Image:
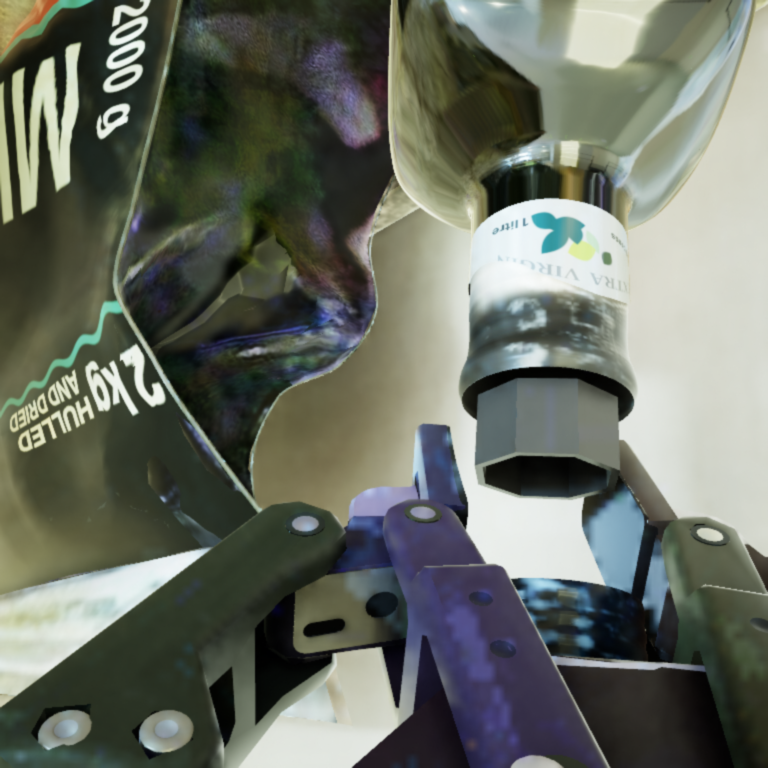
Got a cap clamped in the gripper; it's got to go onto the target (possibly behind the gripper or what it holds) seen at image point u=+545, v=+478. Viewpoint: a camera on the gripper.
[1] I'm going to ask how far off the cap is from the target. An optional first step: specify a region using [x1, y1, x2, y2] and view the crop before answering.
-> [470, 380, 740, 650]
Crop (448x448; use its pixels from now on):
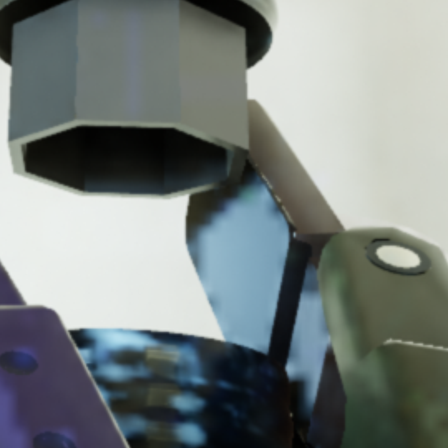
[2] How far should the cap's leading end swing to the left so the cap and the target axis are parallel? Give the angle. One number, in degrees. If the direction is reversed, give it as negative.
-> -1
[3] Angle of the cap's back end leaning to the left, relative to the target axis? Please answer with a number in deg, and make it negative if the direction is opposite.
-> -1
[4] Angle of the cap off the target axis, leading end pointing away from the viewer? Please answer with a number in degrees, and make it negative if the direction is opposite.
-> 3
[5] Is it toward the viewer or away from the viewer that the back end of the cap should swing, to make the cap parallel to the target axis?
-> Away
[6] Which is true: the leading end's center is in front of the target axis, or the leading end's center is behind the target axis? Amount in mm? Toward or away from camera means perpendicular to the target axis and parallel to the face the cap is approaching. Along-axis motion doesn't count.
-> 0.9 mm behind
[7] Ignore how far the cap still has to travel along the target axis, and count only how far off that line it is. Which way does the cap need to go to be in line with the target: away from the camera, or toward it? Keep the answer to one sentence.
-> It needs to go toward the camera.
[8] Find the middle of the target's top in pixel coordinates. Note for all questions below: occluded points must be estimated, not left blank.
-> (125, 162)
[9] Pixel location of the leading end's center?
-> (124, 371)
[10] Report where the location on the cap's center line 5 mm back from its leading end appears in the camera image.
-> (125, 421)
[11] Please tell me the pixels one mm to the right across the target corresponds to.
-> 9.3
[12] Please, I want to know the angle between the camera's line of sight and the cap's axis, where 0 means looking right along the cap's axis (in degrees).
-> 76
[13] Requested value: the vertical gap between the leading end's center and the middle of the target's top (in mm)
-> 22.3
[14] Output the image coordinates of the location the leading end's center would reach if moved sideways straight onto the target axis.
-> (123, 370)
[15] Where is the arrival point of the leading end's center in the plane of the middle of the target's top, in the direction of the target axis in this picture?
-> (126, 165)
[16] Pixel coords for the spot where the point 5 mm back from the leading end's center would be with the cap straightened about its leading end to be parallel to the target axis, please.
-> (124, 421)
